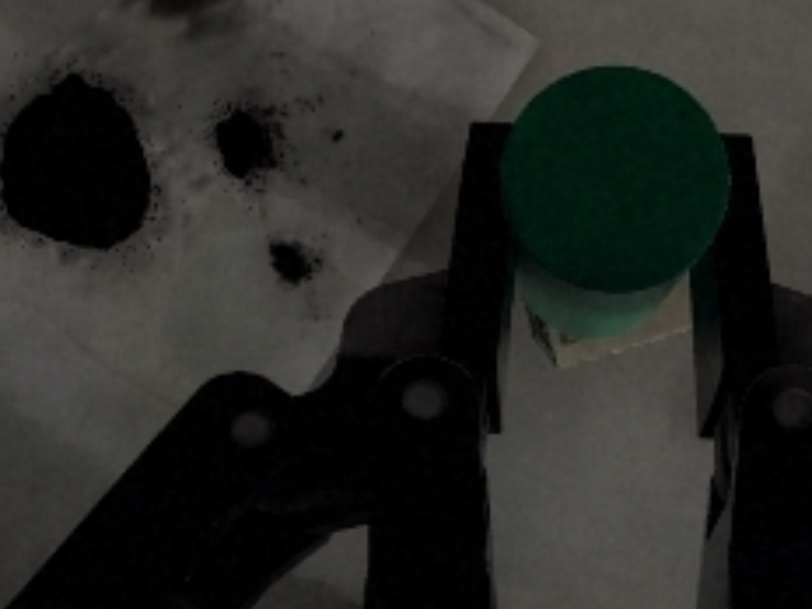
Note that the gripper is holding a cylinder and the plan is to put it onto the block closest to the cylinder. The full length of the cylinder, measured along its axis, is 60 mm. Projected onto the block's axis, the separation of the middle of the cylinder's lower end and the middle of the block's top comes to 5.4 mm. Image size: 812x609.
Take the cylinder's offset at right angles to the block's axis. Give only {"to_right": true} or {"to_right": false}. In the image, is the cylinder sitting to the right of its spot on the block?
{"to_right": false}
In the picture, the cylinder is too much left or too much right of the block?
Too much left
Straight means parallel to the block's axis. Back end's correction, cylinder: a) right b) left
a
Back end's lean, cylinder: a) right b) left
b
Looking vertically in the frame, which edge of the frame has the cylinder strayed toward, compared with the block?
The top edge
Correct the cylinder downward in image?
Yes
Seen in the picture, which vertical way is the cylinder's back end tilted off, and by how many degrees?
Up, 16°
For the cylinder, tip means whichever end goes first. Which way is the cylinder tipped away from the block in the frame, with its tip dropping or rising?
dropping
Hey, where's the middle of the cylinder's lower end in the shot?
[593, 259]
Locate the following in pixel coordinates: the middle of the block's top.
[615, 273]
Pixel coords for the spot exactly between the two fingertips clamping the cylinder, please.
[607, 172]
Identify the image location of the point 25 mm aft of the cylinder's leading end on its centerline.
[601, 234]
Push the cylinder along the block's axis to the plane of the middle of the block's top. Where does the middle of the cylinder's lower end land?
[587, 255]
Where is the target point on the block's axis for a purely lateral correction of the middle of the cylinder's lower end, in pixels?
[622, 277]
